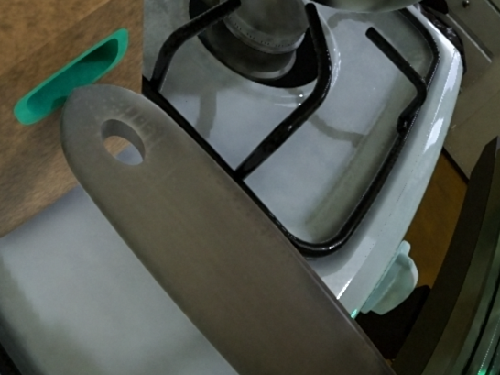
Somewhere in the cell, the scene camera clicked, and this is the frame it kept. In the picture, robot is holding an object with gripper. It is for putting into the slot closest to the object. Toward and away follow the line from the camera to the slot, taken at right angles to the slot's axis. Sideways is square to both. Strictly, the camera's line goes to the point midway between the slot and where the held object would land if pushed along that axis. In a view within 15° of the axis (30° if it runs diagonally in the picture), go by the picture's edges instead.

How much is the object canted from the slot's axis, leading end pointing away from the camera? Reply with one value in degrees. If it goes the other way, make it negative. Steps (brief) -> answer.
Leading end at [76, 96]
50 mm back along its center line: [232, 272]
If it were straight, that would be at [230, 272]
The difference has a component of 0.8 px closer to the camera
At about 0.8 px/mm, that's 0.8 / 0.8 = 1.0 mm
Its rear end leans asin(1.0 / 50) = 1° that way, so its leading end points farther from the camera
=> 1
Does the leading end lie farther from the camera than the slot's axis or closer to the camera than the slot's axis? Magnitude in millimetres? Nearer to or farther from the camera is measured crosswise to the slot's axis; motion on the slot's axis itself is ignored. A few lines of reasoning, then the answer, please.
Leading end at [76, 96], slot at [75, 78]
Gap along the axis ≈ 1.3 mm
Pushed straight in, it lands at [73, 92]
Its miss has a component of 9.1 px farther from the camera
Scale that way ≈ 2.08 px/mm
Offset = 9.1 / 2.08 = 4.4 mm
=> farther, 4.4 mm
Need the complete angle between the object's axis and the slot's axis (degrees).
1 deg
